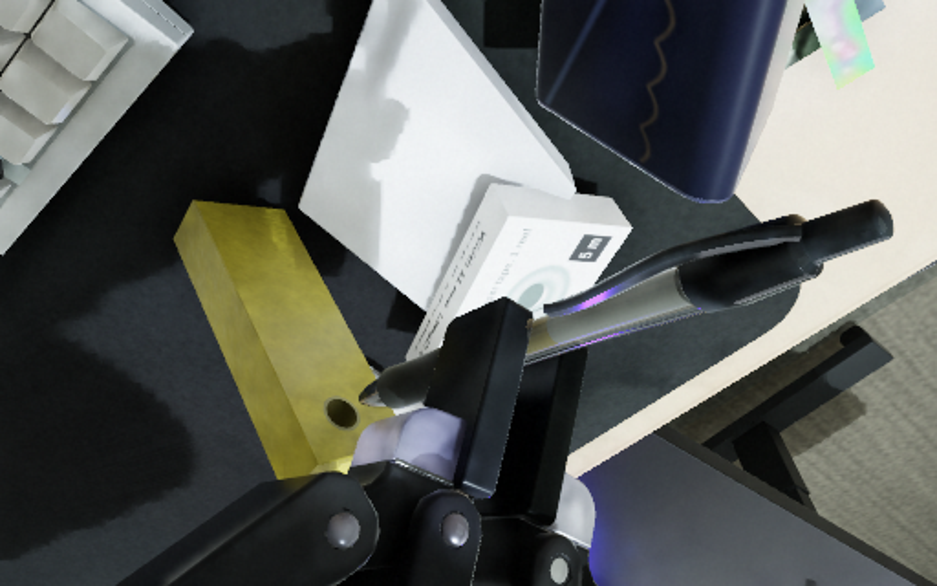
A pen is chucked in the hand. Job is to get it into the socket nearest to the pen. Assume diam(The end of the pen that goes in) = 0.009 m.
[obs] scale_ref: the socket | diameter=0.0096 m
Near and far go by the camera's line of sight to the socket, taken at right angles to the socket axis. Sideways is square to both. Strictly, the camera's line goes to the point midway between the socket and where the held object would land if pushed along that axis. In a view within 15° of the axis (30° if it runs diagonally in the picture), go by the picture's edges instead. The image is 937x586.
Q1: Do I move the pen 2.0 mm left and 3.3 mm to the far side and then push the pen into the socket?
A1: Not yet. That move goes the wrong way. Tilt the pen's tail end 14 degrees left and 23 degrees to the far side, pivoting on its leading end. Move the pen 2.0 mm left and 3.3 mm to the near side. Then guide it straight in.
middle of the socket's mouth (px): [341, 413]
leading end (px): [364, 398]
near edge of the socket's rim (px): [333, 422]
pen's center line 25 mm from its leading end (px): [409, 382]
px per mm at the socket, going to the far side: 2.5
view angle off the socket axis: 46 degrees
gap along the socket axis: 6.6 mm
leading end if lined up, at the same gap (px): [353, 399]
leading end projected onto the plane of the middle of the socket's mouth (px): [352, 411]
